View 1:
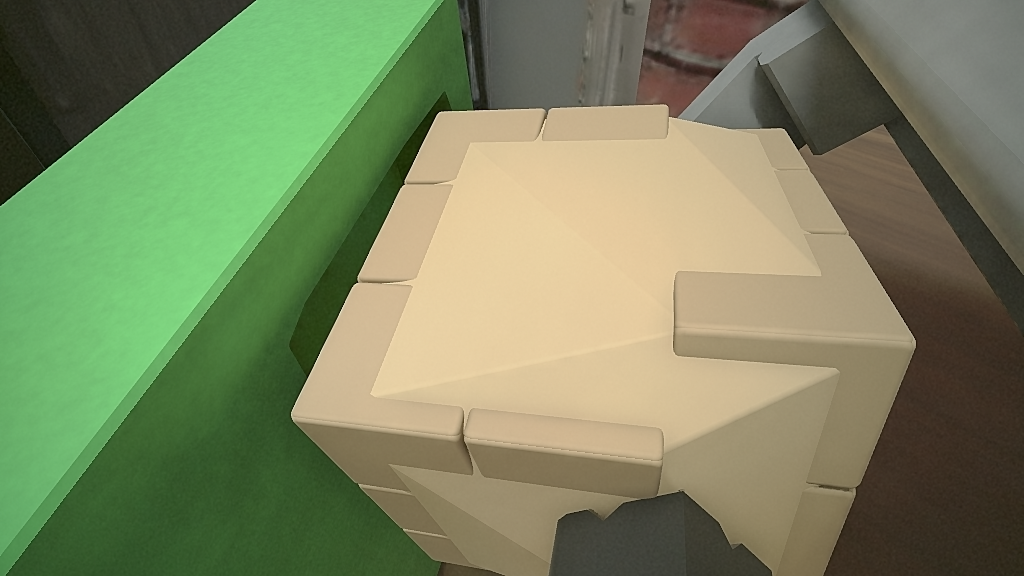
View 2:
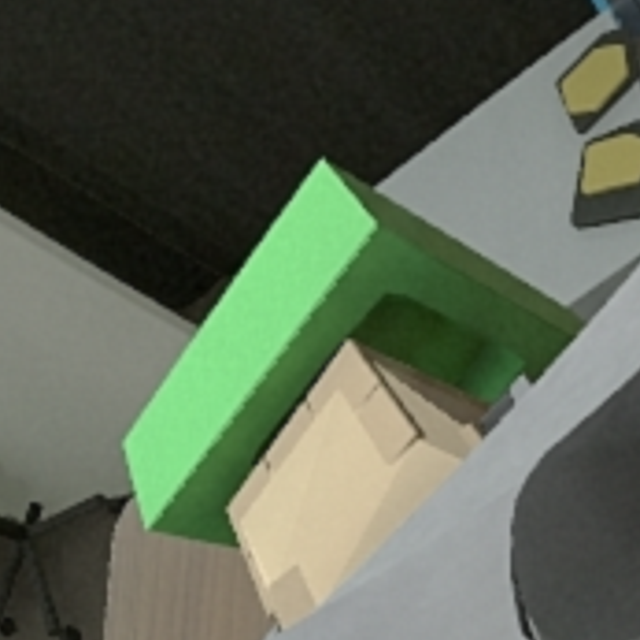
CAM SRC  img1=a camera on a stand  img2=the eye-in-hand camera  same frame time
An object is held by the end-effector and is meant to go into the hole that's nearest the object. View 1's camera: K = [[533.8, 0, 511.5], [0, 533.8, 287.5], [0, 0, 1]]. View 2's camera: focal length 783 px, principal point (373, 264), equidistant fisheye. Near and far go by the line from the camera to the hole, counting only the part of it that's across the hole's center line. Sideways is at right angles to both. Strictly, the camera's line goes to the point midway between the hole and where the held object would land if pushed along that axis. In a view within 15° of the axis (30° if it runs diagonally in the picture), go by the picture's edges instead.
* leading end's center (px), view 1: (434, 344)
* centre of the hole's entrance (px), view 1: (421, 304)
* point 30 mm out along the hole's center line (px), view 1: (576, 331)
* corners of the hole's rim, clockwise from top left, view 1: (446, 78), (484, 285), (399, 509), (276, 348)
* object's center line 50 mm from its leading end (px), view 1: (752, 369)
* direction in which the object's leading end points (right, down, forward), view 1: [-0.97, -0.05, 0.24]
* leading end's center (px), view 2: (367, 457)
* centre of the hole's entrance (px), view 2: (395, 411)
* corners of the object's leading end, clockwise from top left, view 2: (348, 336), (498, 406), (383, 550), (225, 508)
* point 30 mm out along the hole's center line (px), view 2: (447, 493)
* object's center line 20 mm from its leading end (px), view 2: (399, 509)
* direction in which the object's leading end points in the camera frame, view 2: [-0.38, -0.44, 0.81]
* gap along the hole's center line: 7.7 mm
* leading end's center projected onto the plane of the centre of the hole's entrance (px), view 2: (356, 437)
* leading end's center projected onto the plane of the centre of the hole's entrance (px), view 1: (392, 336)
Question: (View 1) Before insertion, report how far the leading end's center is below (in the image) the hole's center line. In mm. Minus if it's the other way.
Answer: 6.6
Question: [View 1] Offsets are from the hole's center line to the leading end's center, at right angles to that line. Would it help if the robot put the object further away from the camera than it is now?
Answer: Yes
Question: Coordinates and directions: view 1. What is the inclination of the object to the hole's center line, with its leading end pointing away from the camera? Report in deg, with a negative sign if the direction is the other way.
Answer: 2
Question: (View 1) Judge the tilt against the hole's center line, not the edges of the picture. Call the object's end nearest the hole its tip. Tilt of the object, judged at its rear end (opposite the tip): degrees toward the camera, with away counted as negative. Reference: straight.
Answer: 2°
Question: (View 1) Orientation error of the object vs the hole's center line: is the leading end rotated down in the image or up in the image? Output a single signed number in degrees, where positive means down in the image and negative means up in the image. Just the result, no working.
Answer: 6
